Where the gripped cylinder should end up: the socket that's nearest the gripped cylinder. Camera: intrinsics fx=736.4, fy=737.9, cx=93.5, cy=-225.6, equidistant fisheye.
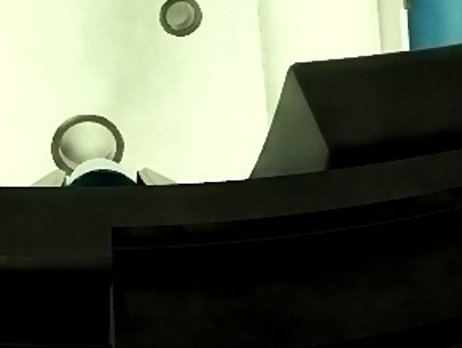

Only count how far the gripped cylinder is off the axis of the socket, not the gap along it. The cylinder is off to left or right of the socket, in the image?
Right

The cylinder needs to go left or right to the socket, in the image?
Left

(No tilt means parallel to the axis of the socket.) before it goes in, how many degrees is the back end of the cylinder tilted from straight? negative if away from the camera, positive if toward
+18°

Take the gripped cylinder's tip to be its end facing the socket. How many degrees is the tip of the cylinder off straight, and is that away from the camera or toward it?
18°, away from the camera

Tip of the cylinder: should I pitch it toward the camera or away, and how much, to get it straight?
Toward, 18°

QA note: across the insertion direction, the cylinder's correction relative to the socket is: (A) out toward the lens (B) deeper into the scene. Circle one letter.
B

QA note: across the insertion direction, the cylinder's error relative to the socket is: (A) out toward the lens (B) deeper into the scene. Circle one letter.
A

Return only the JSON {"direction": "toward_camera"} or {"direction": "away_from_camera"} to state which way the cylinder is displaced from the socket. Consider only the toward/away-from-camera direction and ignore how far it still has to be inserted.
{"direction": "toward_camera"}
